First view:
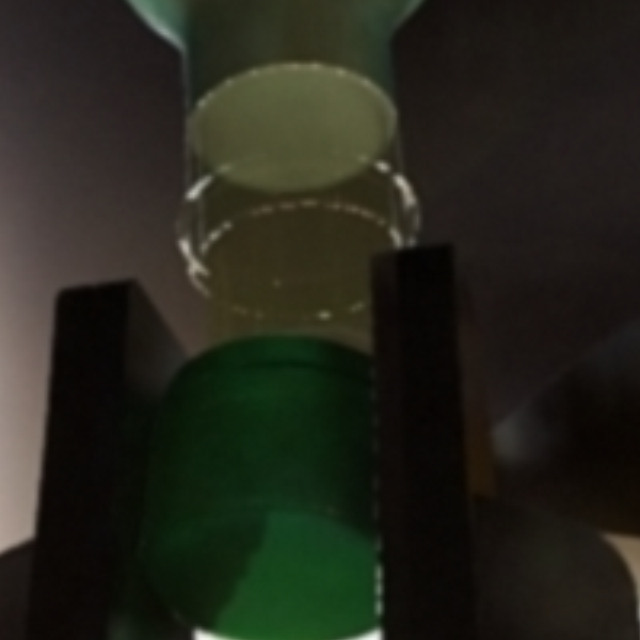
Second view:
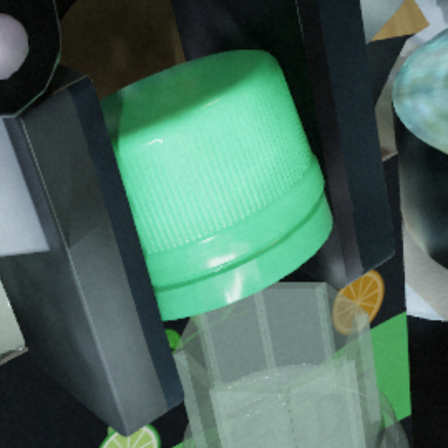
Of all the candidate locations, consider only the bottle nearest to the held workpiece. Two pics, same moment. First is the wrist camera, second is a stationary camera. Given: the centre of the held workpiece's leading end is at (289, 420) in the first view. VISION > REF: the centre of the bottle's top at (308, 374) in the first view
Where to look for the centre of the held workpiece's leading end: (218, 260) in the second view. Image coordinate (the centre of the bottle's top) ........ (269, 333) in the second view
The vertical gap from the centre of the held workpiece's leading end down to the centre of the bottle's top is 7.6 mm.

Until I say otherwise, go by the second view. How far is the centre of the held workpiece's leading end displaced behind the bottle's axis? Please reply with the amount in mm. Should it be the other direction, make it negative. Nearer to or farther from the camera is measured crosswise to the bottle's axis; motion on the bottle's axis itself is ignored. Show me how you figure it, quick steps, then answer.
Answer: The second view: leading end at (218, 260), bottle at (269, 333)
The first view: leading end at (289, 420), bottle at (308, 374)
Let g be the gap along the axis, d the offset away from the second view's camera, and s the offset to the right in the second view
s ≈ -3.8 mm
In the second view it looks 8.6 mm out along the axis: 0.81 g + 0.58 d + 0.01 s = 8.6
In the first view it looks 4.3 mm out along the axis: 0.89 g - 0.43 d + 0.16 s = 4.3
Solving: g = 7.6 mm, d = 4.3 mm
Answer: +4.3

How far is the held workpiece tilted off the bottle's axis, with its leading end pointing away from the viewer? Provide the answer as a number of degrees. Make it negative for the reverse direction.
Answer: -10

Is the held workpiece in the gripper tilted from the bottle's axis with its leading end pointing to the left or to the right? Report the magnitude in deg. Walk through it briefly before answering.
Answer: Leading end at (218, 260)
10 mm back along its center line: (183, 175)
If it were straight, that would be at (201, 176)
The difference has a component of 17.0 px to the left
At about 9.95 px/mm, that's 17.0 / 9.95 = 1.7 mm
Its back end leans asin(1.7 / 10) = 10° that way, so its leading end points to the right
Answer: 10° right
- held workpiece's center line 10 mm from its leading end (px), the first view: (283, 505)
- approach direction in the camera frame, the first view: [-0.05, -0.88, 0.47]
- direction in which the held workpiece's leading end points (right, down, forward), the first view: [0.05, -0.75, 0.65]
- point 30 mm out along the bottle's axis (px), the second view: (221, 69)
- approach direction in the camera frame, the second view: [0.23, 0.79, 0.57]
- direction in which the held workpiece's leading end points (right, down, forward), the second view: [0.39, 0.83, 0.39]
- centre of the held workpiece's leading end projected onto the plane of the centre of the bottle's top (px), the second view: (230, 318)
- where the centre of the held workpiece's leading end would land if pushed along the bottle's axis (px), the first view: (285, 351)
